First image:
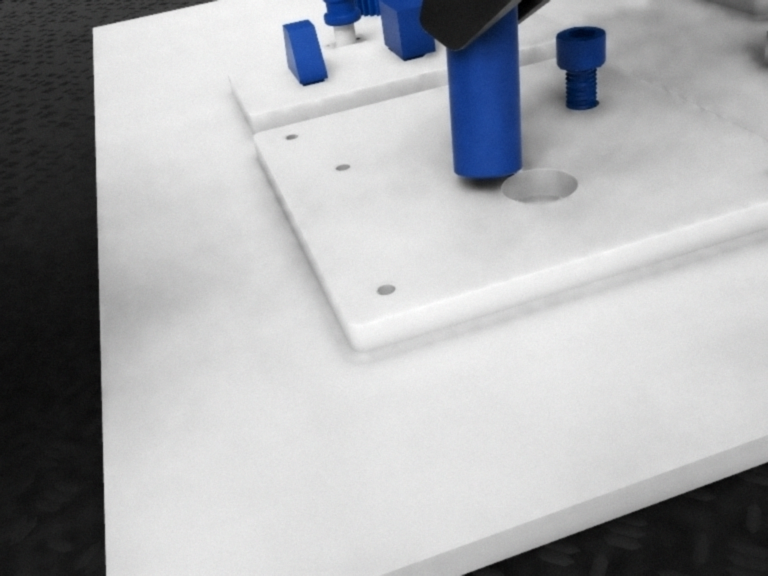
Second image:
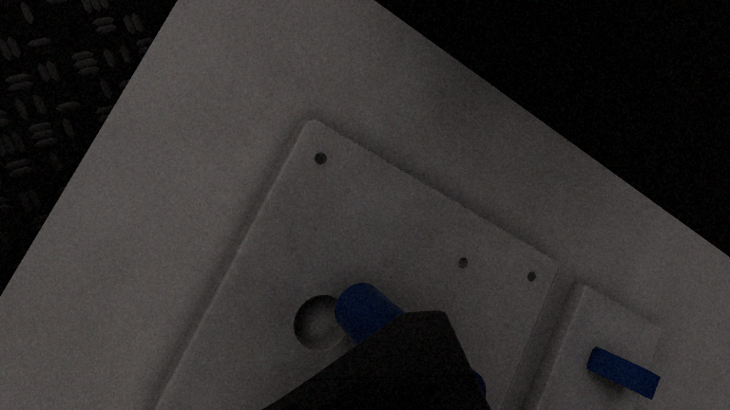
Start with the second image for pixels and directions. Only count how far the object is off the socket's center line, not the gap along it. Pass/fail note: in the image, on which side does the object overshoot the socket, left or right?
Right
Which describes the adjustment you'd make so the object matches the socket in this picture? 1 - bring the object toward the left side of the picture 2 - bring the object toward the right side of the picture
1
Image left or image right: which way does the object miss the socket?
Image right
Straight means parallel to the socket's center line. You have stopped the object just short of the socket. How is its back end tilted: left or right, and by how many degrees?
Right, 7°
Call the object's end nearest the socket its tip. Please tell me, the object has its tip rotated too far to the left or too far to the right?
Too far to the left.
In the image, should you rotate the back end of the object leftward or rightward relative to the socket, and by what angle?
Leftward, 7°
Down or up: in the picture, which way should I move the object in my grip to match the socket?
down
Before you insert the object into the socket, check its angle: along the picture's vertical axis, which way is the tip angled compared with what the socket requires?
Up
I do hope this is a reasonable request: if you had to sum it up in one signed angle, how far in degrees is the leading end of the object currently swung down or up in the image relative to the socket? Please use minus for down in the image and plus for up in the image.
+11°
